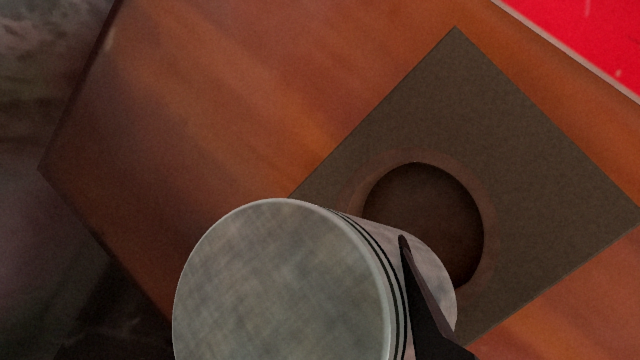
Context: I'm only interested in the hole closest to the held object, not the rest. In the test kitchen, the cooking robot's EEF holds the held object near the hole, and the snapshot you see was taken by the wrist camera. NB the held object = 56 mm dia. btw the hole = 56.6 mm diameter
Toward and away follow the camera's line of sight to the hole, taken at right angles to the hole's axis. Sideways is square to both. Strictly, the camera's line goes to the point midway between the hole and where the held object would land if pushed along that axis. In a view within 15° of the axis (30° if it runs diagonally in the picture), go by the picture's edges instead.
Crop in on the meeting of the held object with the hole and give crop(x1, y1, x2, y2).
crop(240, 20, 580, 360)
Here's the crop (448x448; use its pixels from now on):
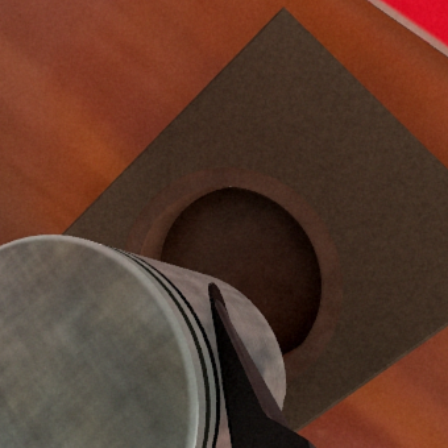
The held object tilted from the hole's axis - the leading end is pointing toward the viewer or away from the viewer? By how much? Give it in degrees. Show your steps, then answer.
If it were straight, the held object would be seen about 27° from end-on
It's seen about 20° from end-on
Its rear end leans 27 - 20 = 7° toward the viewer, so its leading end points away from the viewer
Answer: Away, 7°
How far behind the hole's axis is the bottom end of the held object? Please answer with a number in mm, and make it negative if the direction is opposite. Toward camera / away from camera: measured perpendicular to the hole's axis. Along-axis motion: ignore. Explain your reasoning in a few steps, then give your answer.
Leading end at (176, 378), hole at (223, 280)
Gap along the axis ≈ 32.1 mm
Pushed straight in, it lands at (216, 351)
Its miss has a component of 41.3 px away from the viewer
Scale that way ≈ 3.11 px/mm
Offset = 41.3 / 3.11 = 13.3 mm
Answer: 13.3
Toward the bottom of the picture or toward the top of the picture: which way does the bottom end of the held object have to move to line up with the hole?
Up
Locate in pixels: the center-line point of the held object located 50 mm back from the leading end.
(89, 391)
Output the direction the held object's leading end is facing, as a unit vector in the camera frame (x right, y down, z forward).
[0.43, 0.17, 0.89]
